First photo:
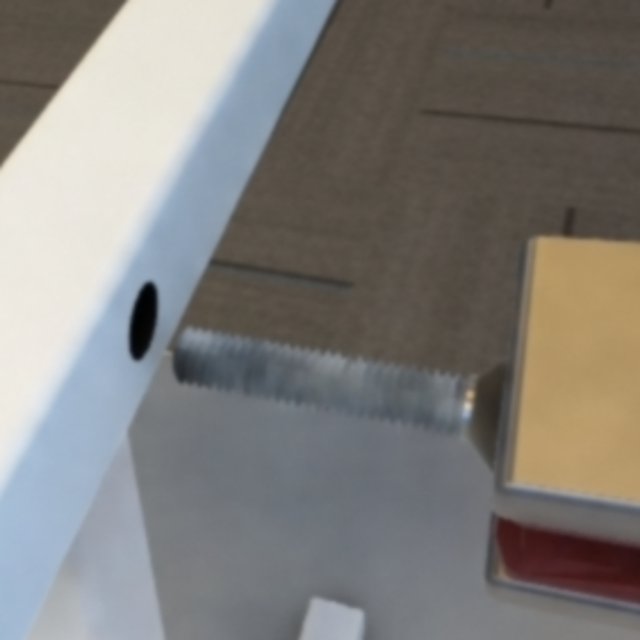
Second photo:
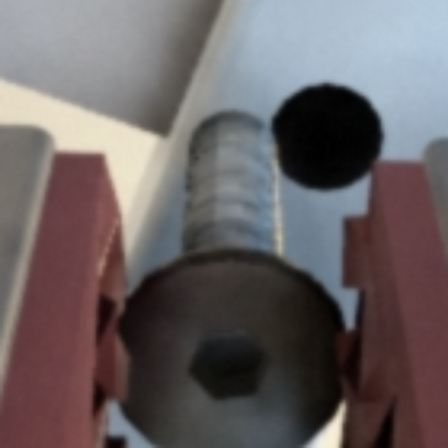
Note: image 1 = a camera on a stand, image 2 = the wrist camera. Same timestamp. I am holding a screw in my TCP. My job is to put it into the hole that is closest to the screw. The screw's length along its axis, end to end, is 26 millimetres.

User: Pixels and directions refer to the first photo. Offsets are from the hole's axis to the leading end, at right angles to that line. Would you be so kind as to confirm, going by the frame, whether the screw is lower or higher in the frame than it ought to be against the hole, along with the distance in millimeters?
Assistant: Lower, 2 mm
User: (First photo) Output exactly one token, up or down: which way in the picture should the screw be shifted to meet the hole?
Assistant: up
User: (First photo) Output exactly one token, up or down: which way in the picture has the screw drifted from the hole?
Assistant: down
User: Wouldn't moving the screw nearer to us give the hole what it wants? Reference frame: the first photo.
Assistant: Yes
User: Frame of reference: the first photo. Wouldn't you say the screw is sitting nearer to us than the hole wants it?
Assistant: No
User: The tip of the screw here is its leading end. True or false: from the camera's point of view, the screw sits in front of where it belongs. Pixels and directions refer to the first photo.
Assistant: False
